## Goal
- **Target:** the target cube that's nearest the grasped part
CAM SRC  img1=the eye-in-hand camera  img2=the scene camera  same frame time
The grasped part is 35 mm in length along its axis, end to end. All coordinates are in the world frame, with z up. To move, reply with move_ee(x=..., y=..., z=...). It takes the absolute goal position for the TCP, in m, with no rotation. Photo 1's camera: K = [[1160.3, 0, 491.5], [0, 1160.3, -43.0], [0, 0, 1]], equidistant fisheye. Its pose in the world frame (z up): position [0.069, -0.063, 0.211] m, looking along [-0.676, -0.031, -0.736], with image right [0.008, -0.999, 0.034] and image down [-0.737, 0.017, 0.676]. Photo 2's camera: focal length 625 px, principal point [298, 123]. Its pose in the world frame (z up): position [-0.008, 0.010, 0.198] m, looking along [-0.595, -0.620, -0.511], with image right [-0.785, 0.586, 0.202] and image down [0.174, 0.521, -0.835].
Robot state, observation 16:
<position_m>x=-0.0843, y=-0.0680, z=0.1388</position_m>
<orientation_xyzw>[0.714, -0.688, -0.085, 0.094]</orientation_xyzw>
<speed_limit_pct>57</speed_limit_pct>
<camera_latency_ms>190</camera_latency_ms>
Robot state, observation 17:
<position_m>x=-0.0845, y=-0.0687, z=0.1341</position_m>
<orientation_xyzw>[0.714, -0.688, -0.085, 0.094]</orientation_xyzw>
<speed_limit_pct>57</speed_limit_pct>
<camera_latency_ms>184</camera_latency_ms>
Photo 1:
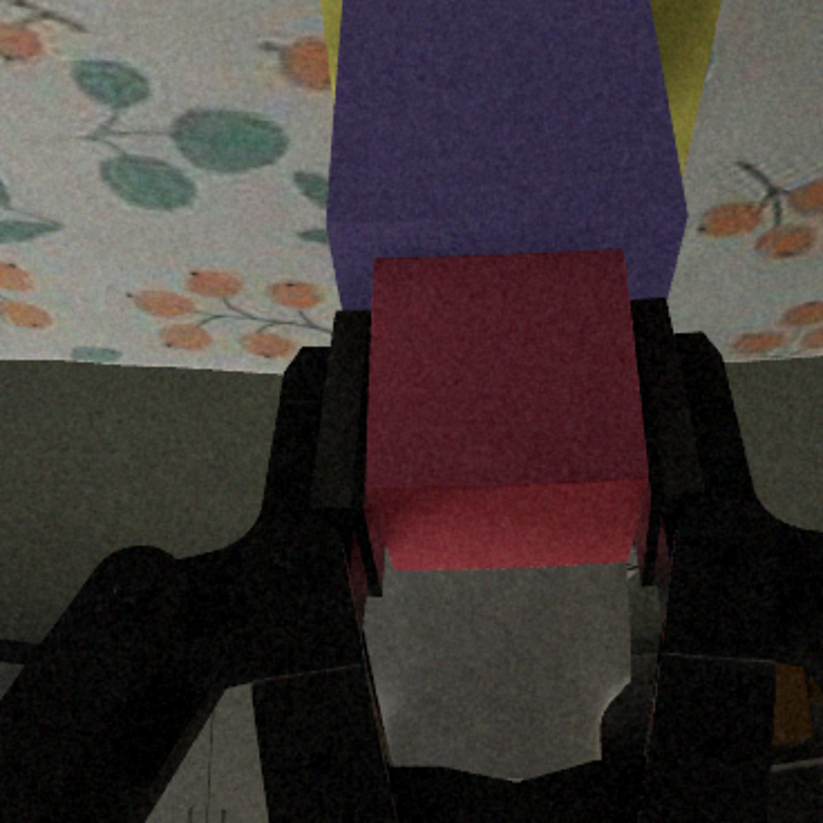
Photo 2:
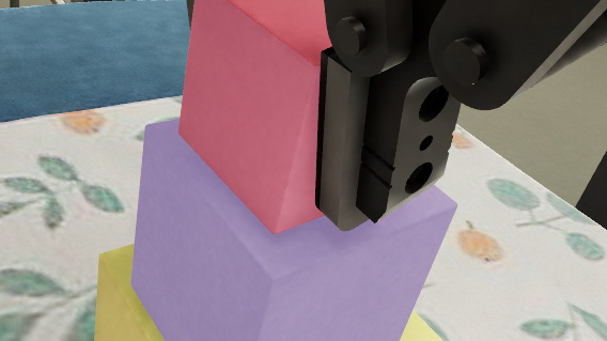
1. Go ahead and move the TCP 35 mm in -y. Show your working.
Now at x=-0.0845, y=-0.0687, z=0.1341
Move by x=0.0000, y=-0.0350, z=0.0000
x: -0.0845 + 0.0000 = -0.0845
y: -0.0687 - 0.0350 = -0.1037
z: 0.1341 + 0.0000 = 0.1341
=> move_ee(x=-0.0845, y=-0.1037, z=0.1341)

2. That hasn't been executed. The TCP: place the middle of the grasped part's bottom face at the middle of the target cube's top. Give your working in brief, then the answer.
Now at x=-0.0845, y=-0.0687, z=0.1341
Move by x=-0.0044, y=-0.0008, z=-0.0026
x: -0.0845 - 0.0044 = -0.0889
y: -0.0687 - 0.0008 = -0.0695
z: 0.1341 - 0.0026 = 0.1315
=> move_ee(x=-0.0889, y=-0.0695, z=0.1315)

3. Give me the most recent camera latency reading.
184 ms
